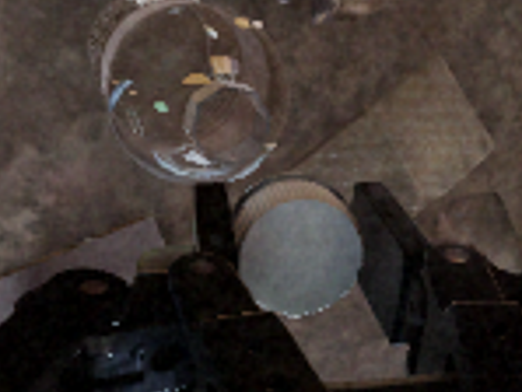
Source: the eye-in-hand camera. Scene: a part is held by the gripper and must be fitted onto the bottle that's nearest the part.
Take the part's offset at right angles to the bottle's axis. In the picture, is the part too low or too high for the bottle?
It's too low in the picture.
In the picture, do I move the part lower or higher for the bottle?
Move it higher in the picture.
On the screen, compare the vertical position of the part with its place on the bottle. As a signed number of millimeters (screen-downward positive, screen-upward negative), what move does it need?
-15.1 mm
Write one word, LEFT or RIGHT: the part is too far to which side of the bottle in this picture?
RIGHT
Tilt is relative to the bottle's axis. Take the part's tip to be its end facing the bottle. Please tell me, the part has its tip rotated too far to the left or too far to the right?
Too far to the right.
